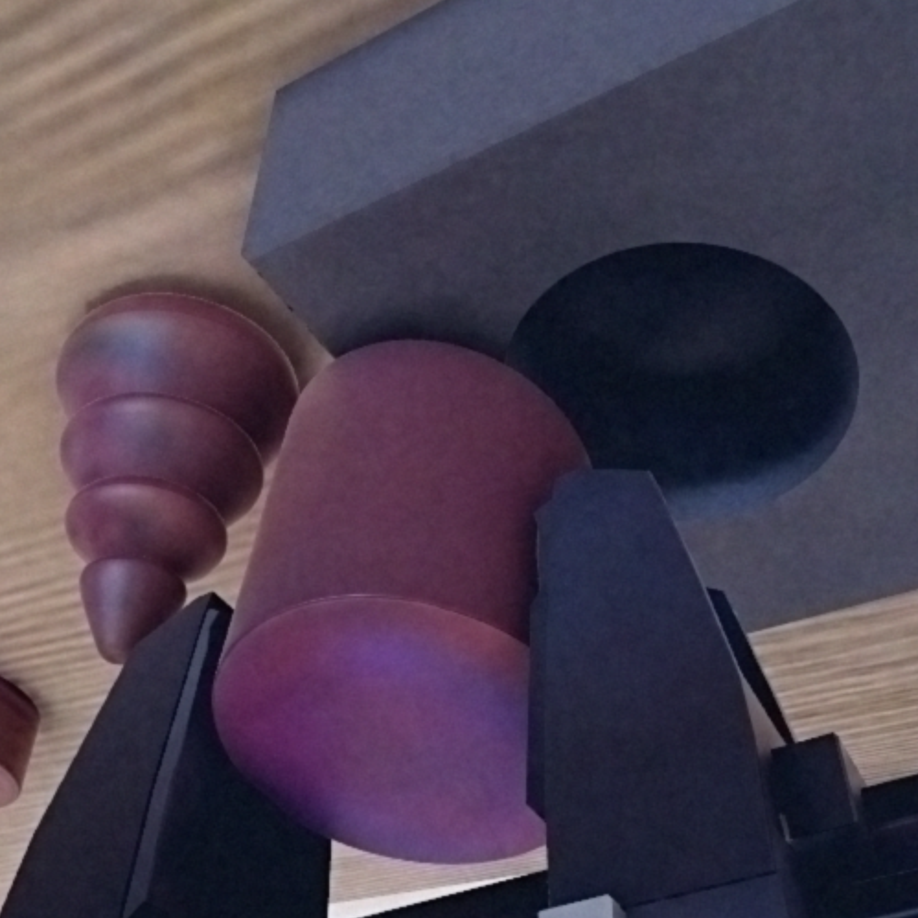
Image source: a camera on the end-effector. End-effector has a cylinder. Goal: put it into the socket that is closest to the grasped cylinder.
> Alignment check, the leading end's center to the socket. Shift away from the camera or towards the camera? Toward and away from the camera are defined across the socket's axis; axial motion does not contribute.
towards

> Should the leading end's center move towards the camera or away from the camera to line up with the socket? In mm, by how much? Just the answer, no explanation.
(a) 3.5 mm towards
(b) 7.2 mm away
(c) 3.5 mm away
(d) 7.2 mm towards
d

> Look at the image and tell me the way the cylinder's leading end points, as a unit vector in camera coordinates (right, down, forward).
[0.03, -0.68, 0.74]

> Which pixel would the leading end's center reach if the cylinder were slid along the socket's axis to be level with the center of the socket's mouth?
[444, 450]

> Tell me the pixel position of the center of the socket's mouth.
[679, 399]

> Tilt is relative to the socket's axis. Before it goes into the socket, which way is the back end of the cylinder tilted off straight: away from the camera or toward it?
The back end is tilted 10° toward the camera.

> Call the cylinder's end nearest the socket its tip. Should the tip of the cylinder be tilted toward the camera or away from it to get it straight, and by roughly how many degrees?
Toward the camera, 10°
